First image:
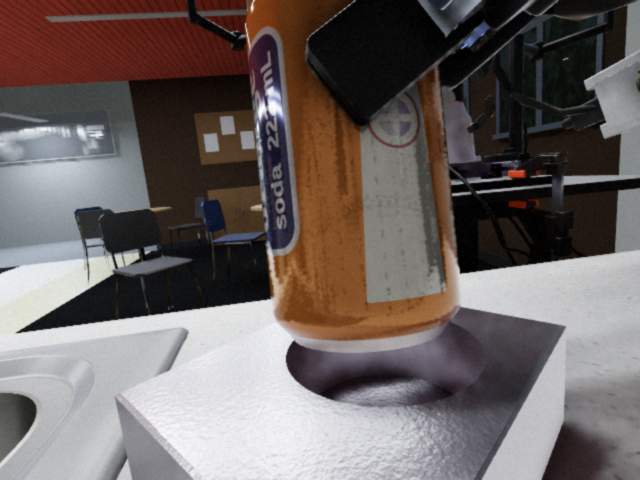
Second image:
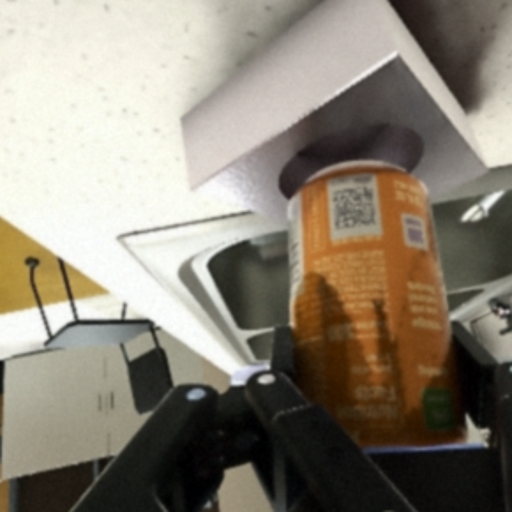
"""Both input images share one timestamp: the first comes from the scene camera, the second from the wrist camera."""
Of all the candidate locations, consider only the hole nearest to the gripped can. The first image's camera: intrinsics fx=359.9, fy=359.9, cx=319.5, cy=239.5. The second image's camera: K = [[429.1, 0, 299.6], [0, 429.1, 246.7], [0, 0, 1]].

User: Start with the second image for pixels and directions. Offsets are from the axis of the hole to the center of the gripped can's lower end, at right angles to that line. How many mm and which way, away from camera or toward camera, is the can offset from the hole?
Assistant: 4.5 mm away from the camera.

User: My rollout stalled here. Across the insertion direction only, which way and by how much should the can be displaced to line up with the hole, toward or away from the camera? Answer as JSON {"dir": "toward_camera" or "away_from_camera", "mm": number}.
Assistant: {"dir": "toward_camera", "mm": 4.5}

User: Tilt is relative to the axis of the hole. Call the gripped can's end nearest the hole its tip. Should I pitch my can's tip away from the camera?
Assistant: No.
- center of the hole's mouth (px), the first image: [381, 346]
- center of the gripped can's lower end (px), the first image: [367, 330]
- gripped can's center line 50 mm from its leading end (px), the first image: [350, 171]
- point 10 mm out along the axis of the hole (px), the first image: [379, 317]
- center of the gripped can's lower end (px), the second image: [355, 190]
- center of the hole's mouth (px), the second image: [350, 171]
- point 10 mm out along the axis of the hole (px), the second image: [356, 192]
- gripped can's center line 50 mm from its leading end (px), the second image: [366, 307]
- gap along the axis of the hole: 6.8 mm
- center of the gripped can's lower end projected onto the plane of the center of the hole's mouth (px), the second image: [351, 176]
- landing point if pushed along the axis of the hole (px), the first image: [368, 350]

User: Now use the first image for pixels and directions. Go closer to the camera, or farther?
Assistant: Farther.
